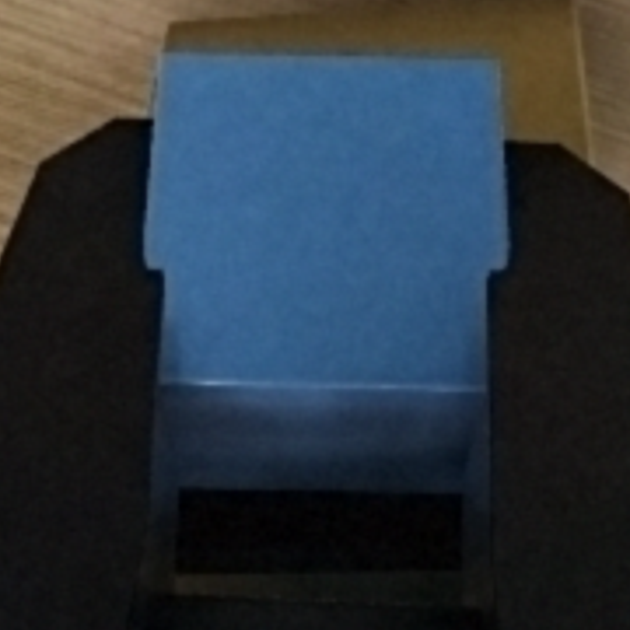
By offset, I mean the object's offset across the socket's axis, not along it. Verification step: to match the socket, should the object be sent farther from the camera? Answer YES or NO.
YES
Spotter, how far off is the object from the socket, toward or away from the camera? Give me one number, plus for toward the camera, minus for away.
+1 mm
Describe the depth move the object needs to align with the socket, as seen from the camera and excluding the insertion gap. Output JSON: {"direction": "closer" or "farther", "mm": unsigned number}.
{"direction": "farther", "mm": 1}
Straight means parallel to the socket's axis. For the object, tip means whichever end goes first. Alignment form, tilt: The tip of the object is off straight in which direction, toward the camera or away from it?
The tip is off straight by 24° away from the camera.
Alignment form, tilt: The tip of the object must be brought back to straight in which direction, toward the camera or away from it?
The tip must be brought back 24° toward the camera.
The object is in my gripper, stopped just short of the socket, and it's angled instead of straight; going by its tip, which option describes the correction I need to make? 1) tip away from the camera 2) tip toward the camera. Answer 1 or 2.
2
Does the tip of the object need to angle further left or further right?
Further right
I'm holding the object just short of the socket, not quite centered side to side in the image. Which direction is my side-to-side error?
Rightward.
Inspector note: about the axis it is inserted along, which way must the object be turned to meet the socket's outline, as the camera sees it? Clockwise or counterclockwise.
clockwise
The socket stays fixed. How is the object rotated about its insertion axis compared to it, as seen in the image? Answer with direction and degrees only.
counterclockwise 2 degrees
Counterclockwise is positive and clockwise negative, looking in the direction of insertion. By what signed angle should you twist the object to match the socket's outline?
-2°
